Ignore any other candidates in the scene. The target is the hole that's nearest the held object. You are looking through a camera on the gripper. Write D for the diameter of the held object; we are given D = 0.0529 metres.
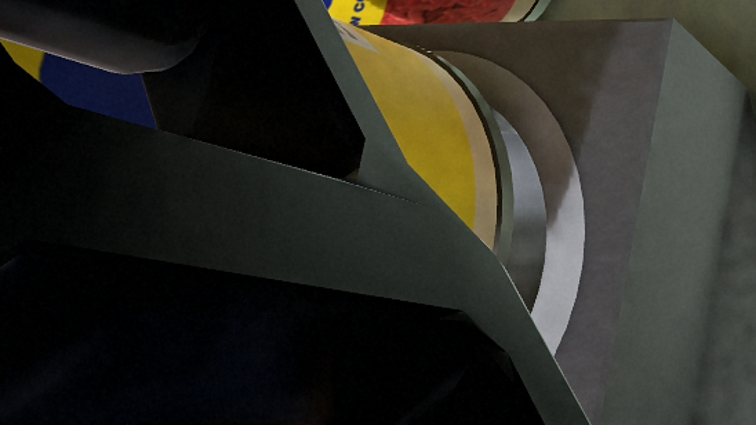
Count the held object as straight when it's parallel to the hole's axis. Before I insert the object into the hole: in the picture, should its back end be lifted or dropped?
Lifted
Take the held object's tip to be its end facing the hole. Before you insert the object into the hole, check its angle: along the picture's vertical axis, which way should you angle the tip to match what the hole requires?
Down
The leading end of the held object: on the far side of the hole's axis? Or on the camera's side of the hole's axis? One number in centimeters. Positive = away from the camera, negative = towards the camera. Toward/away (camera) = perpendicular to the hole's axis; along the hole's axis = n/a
0.1
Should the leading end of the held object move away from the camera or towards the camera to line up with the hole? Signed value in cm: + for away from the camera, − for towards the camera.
-0.1
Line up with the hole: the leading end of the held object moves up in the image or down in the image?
Down
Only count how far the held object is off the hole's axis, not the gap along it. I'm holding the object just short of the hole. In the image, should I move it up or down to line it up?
down
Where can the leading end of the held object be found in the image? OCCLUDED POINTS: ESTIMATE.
(358, 221)
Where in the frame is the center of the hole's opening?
(388, 255)
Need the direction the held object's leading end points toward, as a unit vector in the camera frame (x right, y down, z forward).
[0.59, 0.19, 0.79]
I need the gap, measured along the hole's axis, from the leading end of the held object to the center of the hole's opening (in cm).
0.8 cm
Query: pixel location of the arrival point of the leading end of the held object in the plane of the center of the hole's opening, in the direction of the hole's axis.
(391, 235)
